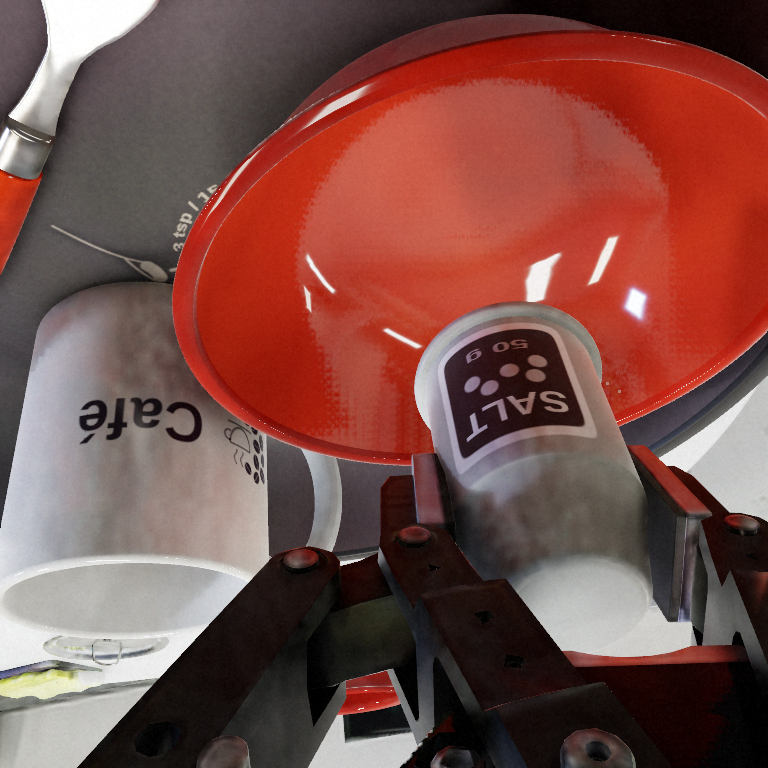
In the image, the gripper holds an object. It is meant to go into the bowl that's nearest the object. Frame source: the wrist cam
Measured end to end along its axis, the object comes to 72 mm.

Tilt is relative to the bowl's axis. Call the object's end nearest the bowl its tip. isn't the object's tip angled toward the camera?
no

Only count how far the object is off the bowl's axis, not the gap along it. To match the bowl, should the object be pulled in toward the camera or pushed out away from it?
Pulled in

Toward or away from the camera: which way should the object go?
Toward the camera
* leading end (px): [506, 378]
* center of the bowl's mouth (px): [493, 327]
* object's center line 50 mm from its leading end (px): [547, 524]
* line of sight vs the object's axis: 36.3°
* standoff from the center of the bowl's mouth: 15.4 mm
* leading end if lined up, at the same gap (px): [504, 376]
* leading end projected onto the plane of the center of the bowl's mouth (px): [495, 329]
